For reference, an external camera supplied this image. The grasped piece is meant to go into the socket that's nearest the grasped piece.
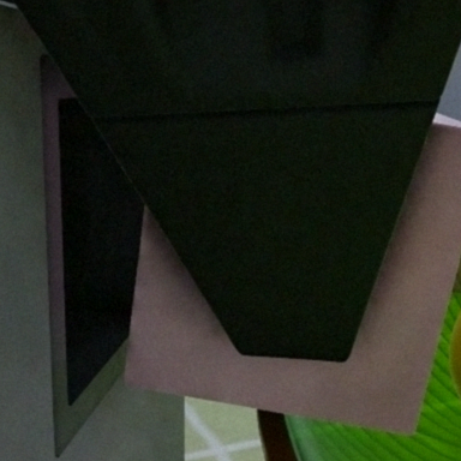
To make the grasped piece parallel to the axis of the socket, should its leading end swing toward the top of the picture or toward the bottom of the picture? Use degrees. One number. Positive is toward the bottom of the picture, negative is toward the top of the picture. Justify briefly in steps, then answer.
Leading end at (154, 212)
30 mm back along its center line: (386, 247)
If it were straight, that would be at (394, 220)
The difference has a component of 27.0 px toward the bottom of the picture
At about 8.07 px/mm, that's 27.0 / 8.07 = 3.3 mm
Its back end leans asin(3.3 / 30) = 6° that way, so its leading end points toward the top of the picture
Final answer: +6
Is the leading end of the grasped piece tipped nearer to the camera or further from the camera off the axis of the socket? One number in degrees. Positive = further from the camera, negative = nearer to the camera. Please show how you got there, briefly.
If it were straight, the grasped piece would be seen about 75° from end-on
It's seen about 84° from end-on
Its back end leans 84 - 75 = 9° further from the camera, so its leading end points nearer to the camera
Final answer: -9
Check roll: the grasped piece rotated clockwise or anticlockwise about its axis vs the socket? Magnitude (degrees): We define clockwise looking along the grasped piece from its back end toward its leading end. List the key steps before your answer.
Across its leading end, its midline runs from (139, 332) to (171, 79)
Matched to the socket, that would run from (138, 334) to (172, 79)
So it's rolled about 3° anticlockwise
Final answer: Anticlockwise, 3°
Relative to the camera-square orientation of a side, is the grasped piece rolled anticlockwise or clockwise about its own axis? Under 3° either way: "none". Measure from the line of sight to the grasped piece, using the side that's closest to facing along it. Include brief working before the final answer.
Across its leading end, its midline runs from (139, 332) to (171, 79)
Square to the camera, that would run from (135, 340) to (174, 82)
So it's rolled about 13° anticlockwise
Final answer: Anticlockwise
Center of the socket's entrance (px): (111, 232)
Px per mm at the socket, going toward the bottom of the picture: 7.4
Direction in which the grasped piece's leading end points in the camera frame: [-0.98, -0.15, 0.10]
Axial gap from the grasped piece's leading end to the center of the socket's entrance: 6.2 mm
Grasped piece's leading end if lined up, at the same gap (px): (155, 234)
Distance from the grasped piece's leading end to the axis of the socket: 3.0 mm
